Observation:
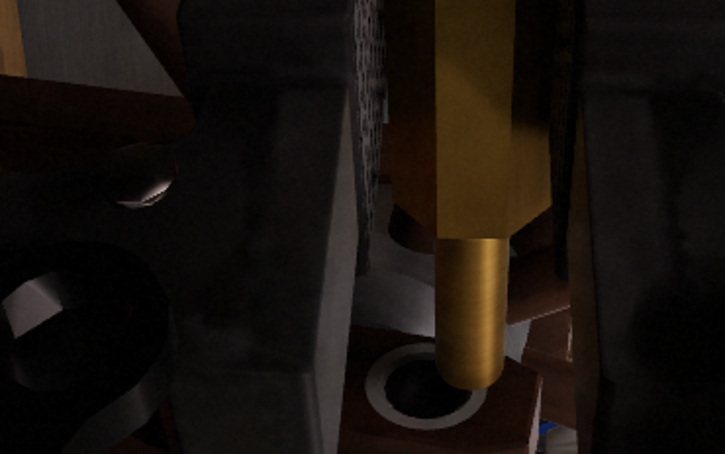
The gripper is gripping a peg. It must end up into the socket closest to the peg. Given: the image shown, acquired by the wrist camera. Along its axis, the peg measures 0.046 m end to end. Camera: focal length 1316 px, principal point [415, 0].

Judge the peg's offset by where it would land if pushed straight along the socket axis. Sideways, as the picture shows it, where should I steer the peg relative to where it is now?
Further left
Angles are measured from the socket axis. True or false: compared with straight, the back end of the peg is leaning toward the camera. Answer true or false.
true
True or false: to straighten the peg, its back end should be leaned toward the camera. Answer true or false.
false
